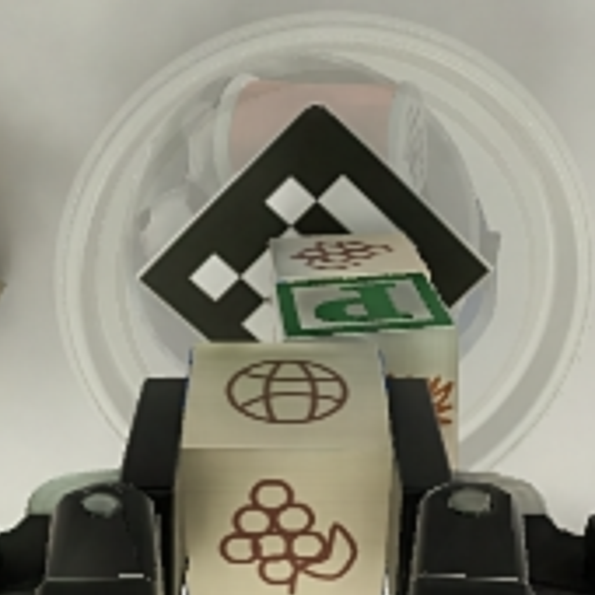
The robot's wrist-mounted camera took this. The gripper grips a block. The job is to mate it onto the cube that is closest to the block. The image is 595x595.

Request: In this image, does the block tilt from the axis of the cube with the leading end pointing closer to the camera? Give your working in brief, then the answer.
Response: If it were straight, the block would be seen about 26° from end-on
It's seen about 33° from end-on
Its rear end leans 33 - 26 = 7° farther from the camera, so its leading end points closer to the camera
=> yes
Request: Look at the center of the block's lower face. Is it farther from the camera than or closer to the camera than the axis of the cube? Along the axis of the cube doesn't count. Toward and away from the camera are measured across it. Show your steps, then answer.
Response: Leading end at (285, 420), cube at (373, 412)
Gap along the axis ≈ 5.6 mm
Pushed straight on, it lands at (283, 405)
Its miss has a component of 28.5 px closer to the camera
Scale that way ≈ 5.37 px/mm
Offset = 28.5 / 5.37 = 5.3 mm
=> closer
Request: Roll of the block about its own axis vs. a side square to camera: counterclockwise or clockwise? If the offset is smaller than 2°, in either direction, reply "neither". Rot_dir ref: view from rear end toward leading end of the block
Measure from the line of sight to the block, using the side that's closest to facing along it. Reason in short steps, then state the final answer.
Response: Across its leading end, its midline runs from (194, 419) to (375, 420)
Square to the camera, that would run from (194, 420) to (375, 419)
So it's rolled about 1° clockwise
=> neither
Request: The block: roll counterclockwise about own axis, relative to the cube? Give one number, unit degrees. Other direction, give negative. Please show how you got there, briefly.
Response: Across its leading end, its midline runs from (194, 419) to (375, 420)
Matched to the cube, that would run from (195, 424) to (375, 415)
So it's rolled about 4° clockwise
=> -4
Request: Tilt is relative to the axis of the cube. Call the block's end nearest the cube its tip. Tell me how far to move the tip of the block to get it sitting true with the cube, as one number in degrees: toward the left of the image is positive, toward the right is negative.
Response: 5°
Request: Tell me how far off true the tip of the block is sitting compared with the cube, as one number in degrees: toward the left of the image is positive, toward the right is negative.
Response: -5°
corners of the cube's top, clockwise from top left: (280, 337), (460, 323), (458, 481), (291, 496)
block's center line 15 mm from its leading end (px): (285, 474)
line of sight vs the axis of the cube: 26°
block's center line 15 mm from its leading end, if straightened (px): (292, 462)
